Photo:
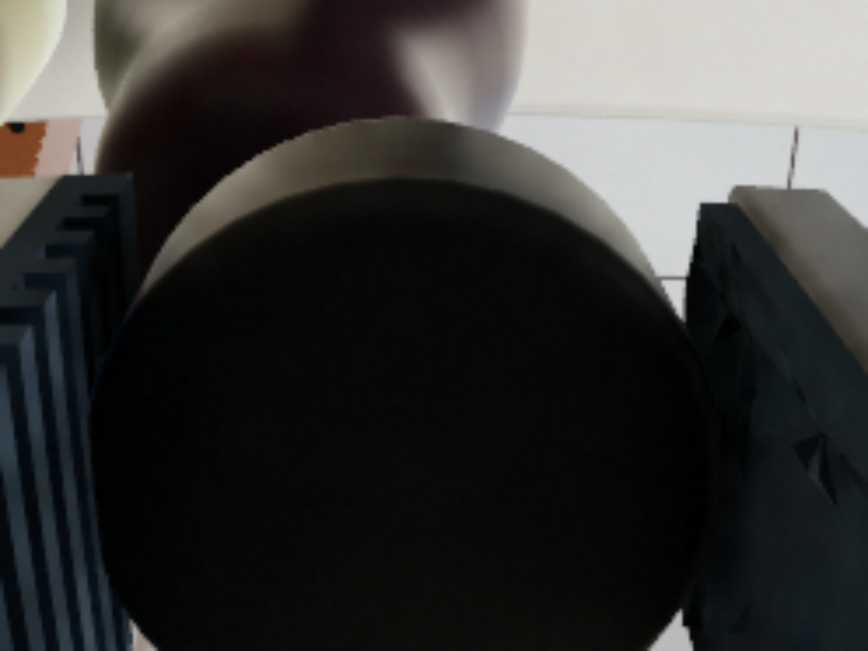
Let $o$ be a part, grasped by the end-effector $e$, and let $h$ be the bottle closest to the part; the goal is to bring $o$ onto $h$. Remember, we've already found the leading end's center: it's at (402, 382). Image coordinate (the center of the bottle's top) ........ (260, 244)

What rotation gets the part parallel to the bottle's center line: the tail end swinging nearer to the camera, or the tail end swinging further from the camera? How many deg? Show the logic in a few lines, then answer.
If it were straight, the part would be seen about 32° from end-on
It's seen about 23° from end-on
Its tail end leans 32 - 23 = 9° nearer to the camera, so its leading end points further from the camera
Answer: Further, 9°
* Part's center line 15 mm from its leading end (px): (402, 508)
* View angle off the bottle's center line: 26°
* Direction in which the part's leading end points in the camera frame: [-0.01, -0.45, 0.89]
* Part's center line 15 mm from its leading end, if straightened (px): (401, 544)
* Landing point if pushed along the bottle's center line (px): (402, 247)
